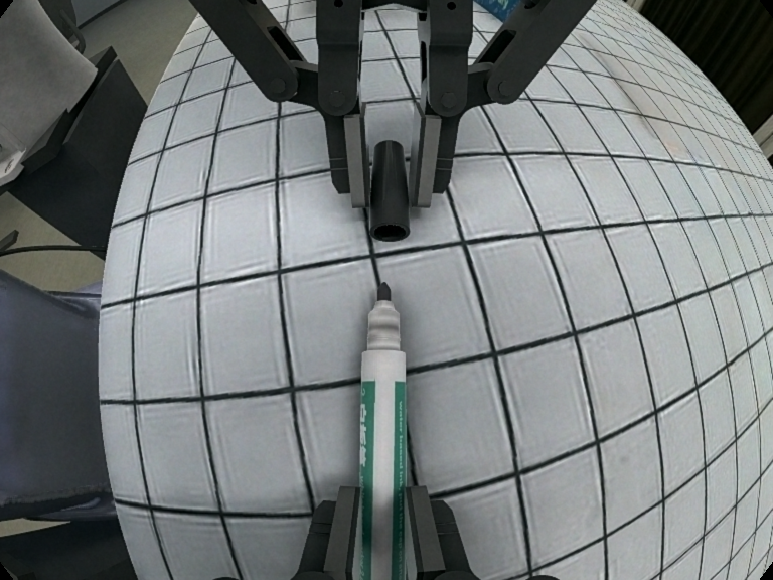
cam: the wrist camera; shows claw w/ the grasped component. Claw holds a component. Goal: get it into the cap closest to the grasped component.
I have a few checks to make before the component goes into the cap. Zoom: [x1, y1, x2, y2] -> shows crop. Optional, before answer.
[300, 200, 470, 370]
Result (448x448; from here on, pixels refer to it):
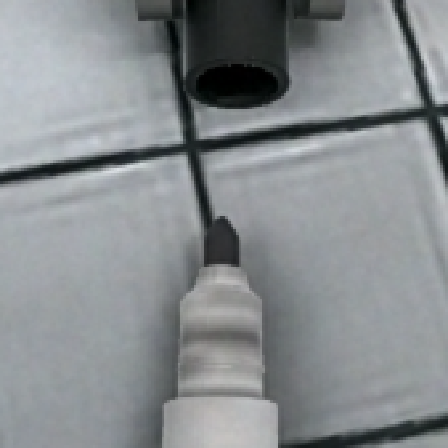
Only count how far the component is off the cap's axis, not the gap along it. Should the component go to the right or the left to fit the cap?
It should go to the right.
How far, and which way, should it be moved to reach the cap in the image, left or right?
2.2 mm right
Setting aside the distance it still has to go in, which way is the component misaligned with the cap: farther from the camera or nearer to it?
Farther
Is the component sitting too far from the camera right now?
Yes
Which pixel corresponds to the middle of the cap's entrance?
[236, 85]
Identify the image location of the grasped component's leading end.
[221, 217]
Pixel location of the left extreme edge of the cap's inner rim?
[194, 86]
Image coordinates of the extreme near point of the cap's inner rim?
[236, 64]
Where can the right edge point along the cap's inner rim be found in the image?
[278, 85]
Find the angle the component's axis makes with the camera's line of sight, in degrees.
69.2°
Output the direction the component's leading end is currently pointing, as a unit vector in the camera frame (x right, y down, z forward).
[0.00, -0.94, 0.33]
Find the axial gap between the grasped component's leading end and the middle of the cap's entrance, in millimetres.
19.4 mm
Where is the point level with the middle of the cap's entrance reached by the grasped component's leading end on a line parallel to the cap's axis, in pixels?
[221, 93]
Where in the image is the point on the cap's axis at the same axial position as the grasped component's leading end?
[238, 211]
